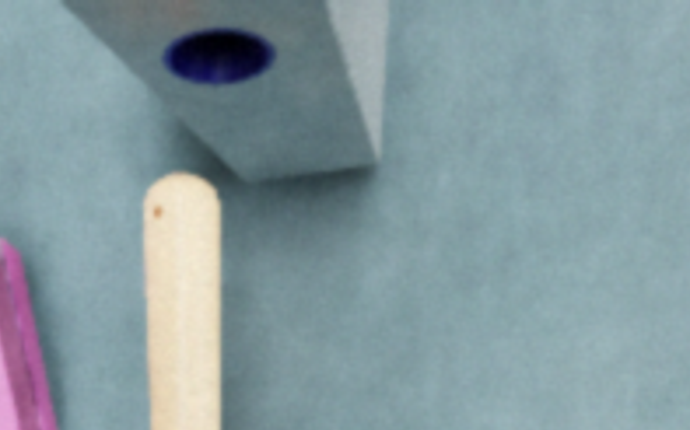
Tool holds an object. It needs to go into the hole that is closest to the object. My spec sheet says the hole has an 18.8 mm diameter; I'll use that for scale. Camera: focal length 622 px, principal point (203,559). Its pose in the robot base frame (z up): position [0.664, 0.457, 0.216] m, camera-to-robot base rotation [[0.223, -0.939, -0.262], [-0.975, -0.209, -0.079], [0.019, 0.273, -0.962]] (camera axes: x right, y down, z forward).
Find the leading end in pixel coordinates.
(181,177)
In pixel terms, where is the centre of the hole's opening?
(219,59)
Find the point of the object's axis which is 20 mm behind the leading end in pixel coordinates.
(183,287)
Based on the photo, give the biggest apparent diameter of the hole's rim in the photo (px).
99
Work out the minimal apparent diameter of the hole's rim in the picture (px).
50
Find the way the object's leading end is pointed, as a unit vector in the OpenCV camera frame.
[-0.01, -0.96, -0.27]
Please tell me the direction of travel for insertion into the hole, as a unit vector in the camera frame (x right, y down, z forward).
[-0.01, -0.96, -0.27]
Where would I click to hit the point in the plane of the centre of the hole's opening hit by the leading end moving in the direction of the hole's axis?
(178,53)
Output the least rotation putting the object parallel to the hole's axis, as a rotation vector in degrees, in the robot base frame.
[0, 0, 0]
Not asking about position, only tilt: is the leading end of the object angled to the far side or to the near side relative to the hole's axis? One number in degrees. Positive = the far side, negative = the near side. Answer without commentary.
0
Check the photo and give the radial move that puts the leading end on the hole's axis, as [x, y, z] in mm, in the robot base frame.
[1.8, -7.5, -2.4]
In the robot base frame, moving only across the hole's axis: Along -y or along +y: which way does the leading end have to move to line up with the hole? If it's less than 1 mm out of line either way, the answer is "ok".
-y
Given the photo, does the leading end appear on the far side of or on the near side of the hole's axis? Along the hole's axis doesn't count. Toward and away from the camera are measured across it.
Near side
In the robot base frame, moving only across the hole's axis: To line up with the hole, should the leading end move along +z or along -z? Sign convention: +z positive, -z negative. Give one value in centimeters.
-0.2
